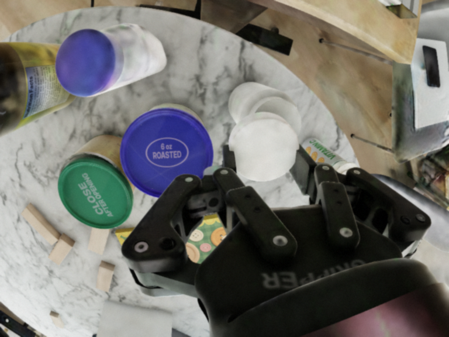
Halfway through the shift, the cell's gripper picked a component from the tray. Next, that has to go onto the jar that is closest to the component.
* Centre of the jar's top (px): (277, 125)
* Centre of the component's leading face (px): (261, 143)
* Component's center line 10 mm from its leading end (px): (264, 149)
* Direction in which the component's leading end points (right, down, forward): [-0.04, -0.48, 0.87]
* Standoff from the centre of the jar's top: 12.8 mm
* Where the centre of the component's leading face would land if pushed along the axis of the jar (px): (257, 138)
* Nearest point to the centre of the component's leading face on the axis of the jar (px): (282, 130)
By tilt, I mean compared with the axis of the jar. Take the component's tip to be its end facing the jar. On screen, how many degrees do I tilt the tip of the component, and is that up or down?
4°, down
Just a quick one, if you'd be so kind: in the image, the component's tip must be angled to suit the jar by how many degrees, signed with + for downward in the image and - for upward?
+4°
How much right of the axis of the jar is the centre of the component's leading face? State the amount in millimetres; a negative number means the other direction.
-15.0
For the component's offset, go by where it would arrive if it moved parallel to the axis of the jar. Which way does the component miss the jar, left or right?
left
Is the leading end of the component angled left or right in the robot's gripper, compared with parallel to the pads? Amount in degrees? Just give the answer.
Right, 1°
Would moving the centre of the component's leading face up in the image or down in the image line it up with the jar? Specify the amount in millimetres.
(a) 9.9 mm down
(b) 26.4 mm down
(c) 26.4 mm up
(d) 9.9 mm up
d
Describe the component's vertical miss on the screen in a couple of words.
Too far down
